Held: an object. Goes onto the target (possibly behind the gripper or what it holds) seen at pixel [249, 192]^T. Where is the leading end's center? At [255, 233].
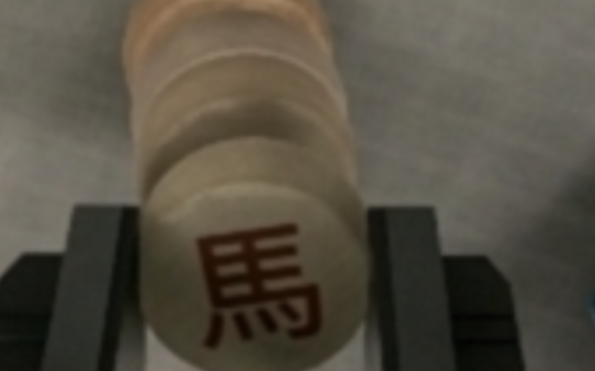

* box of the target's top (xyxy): [139, 99, 357, 279]
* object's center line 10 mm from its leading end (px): [253, 285]
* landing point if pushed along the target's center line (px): [246, 175]
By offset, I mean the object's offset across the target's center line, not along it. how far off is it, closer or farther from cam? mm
closer, 2.4 mm
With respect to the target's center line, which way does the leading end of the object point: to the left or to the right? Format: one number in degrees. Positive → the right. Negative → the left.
5.4
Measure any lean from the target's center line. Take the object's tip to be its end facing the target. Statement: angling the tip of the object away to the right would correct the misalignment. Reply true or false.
false
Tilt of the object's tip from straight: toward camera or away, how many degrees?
Away, 4.1°
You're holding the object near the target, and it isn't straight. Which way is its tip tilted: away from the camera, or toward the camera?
away
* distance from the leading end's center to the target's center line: 2.4 mm
